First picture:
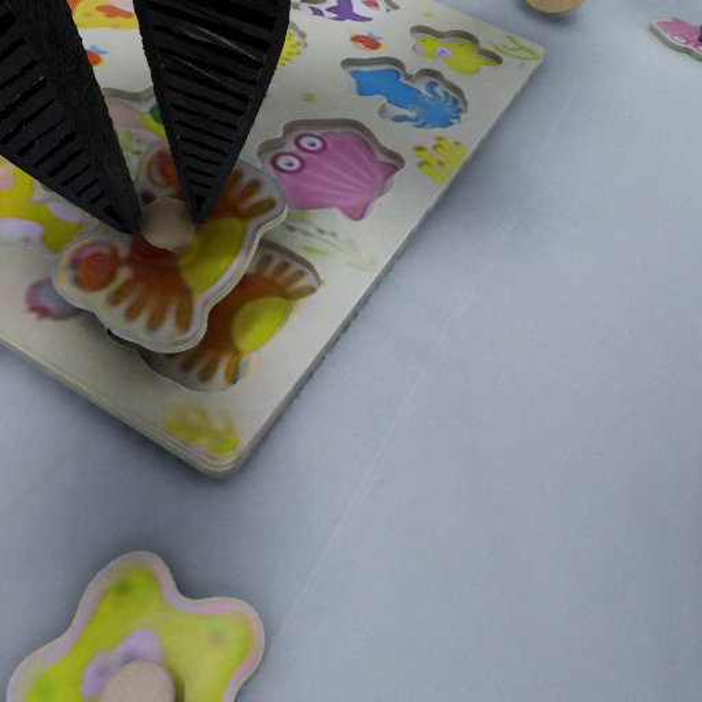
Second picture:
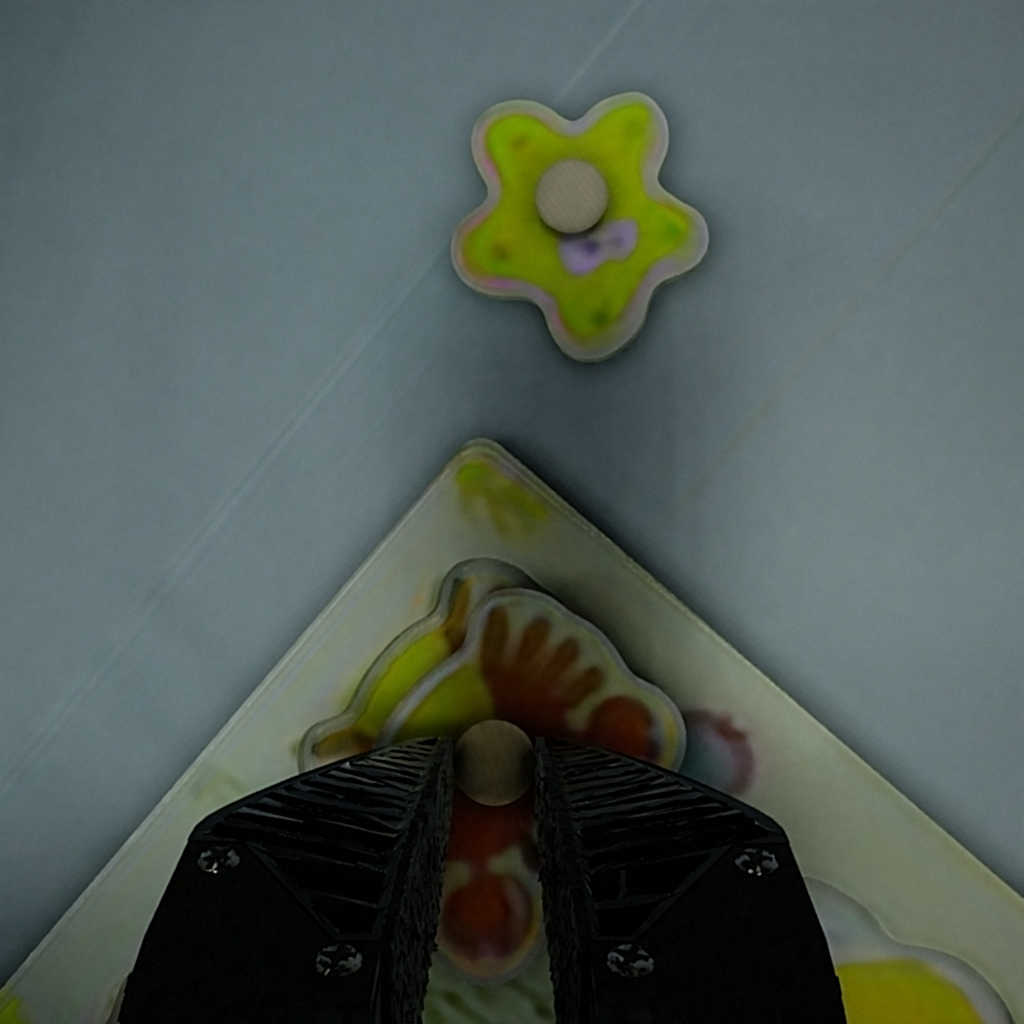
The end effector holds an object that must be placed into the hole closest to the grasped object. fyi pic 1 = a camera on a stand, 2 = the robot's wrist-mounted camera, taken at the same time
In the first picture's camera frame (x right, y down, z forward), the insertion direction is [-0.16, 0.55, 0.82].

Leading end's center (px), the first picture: (175, 241)
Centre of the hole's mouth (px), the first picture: (218, 296)
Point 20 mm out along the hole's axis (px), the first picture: (214, 249)
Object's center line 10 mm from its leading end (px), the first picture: (164, 220)
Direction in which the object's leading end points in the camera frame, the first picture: [-0.04, 0.33, 0.94]
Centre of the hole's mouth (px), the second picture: (465, 734)
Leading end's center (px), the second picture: (501, 780)
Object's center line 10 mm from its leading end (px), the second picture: (501, 777)
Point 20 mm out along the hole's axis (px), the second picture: (441, 751)
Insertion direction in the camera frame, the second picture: [0.16, 0.04, 0.99]
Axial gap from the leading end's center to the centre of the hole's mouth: 18.7 mm
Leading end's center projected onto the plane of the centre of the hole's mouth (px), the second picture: (518, 761)
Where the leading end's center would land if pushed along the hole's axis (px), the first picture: (183, 286)
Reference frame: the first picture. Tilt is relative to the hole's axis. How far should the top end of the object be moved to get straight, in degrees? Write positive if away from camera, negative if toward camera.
+13°
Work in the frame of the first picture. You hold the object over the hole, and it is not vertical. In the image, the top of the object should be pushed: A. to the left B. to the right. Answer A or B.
B
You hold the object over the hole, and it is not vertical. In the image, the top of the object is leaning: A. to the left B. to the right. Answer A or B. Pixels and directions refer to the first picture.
A
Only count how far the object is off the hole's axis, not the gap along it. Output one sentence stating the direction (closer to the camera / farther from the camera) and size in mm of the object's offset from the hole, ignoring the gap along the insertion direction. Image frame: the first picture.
The object is 5.2 mm farther from the camera.
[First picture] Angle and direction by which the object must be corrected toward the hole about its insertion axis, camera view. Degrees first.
4° clockwise
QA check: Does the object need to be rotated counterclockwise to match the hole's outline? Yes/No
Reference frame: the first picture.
No
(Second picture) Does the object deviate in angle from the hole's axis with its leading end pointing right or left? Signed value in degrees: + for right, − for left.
-10
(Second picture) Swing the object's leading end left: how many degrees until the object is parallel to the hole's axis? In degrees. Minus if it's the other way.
-10
